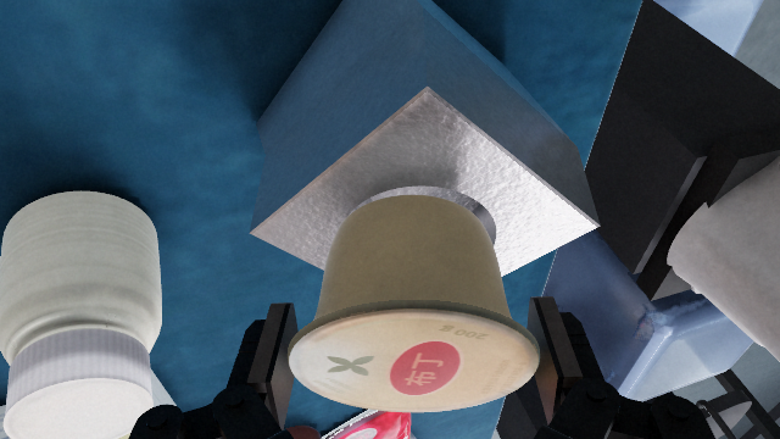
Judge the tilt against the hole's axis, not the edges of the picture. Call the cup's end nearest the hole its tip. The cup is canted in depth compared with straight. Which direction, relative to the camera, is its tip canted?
Toward the camera
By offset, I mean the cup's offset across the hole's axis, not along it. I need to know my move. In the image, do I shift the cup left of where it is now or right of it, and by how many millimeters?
Right of it, 2.9 mm
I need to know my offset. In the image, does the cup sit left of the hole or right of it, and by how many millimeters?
Left of it, 2.9 mm
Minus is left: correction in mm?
2.9 mm
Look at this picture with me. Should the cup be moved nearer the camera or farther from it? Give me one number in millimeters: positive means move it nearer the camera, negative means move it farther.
-20.8 mm
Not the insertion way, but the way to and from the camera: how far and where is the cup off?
20.8 mm too close to the camera
